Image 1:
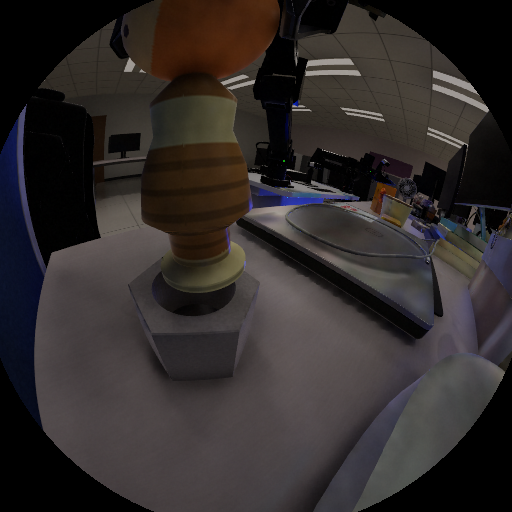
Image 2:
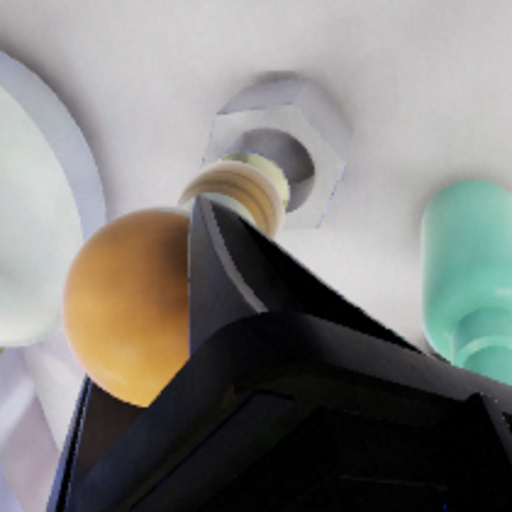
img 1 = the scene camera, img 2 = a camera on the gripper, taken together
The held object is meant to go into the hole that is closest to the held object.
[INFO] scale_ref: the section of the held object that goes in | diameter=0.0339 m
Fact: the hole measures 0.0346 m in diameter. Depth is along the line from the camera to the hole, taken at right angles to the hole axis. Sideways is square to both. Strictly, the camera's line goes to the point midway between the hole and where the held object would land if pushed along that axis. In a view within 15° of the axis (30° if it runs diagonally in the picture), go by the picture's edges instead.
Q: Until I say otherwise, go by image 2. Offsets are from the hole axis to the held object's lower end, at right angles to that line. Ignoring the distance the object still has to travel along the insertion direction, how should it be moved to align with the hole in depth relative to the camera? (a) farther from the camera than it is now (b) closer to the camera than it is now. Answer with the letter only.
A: b
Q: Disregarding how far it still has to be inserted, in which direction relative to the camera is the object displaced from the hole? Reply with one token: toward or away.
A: away
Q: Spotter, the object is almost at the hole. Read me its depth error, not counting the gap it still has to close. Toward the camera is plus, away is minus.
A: -4.6 mm
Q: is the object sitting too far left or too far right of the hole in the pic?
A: too far left
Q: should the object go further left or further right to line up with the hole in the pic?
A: further right
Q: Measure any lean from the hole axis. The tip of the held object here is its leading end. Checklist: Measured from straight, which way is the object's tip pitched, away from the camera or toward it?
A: The tip is pitched 7° away from the camera.
